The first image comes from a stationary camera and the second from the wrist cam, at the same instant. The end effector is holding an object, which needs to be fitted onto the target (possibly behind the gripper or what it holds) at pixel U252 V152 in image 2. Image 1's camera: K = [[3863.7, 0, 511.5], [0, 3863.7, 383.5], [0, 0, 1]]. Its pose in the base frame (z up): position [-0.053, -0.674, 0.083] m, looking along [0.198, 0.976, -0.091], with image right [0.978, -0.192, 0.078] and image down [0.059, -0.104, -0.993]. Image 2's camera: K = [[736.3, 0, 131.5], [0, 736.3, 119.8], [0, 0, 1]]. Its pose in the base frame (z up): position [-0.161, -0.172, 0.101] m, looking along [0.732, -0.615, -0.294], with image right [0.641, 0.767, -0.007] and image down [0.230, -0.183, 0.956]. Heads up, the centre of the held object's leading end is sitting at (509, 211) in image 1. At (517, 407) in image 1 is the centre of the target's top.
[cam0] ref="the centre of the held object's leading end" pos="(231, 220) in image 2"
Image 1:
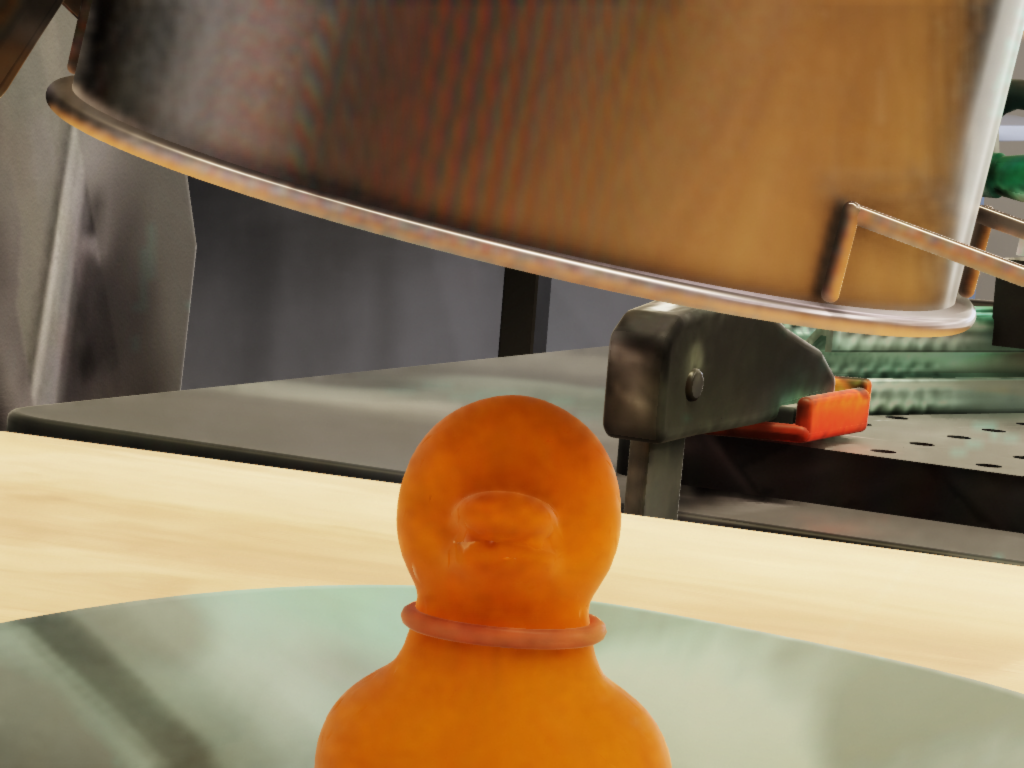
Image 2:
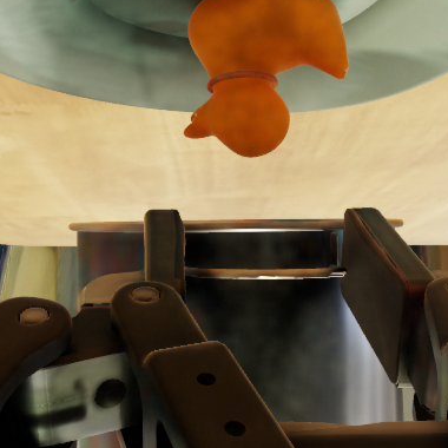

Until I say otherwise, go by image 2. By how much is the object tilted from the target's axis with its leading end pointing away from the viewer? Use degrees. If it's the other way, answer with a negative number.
-10

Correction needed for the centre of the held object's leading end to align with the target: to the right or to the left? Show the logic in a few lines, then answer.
Leading end at (231, 220), target at (252, 152)
Gap along the axis ≈ 20.5 mm
Pushed straight on, it lands at (228, 153)
Its miss has a component of 23.3 px to the left
Scale that way ≈ 3.33 px/mm
Offset = 23.3 / 3.33 = 7.0 mm
Final answer: right

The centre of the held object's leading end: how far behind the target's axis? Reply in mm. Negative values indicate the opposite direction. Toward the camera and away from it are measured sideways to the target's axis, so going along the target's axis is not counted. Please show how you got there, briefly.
Image 2: leading end at (231, 220), target at (252, 152)
Image 1: leading end at (509, 211), target at (517, 407)
Let g be the gap along the axis, d the offset away from image 2's camera, and s the offset to the right in image 2
s ≈ -7.0 mm
In image 2 it looks 19.8 mm out along the axis: 0.97 g + 0.25 d = 19.8
In image 1 it looks -2.3 mm across the axis (right is positive): 0.94 d + 0.34 s = -2.3
Solving: g = 20.4 mm, d = 0.1 mm
Final answer: 0.1

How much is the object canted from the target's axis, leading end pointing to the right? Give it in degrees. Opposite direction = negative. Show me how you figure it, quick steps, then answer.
Leading end at (231, 220)
30 mm back along its center line: (234, 324)
If it were straight, that would be at (234, 325)
The difference has a component of 0.3 px to the left
At about 3.51 px/mm, that's 0.3 / 3.51 = 0.1 mm
Its tail end leans asin(0.1 / 30) = 0° that way
Final answer: 0
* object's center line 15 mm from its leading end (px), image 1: (544, 67)
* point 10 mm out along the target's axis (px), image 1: (524, 311)
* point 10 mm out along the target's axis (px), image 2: (253, 184)
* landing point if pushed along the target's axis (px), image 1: (493, 411)
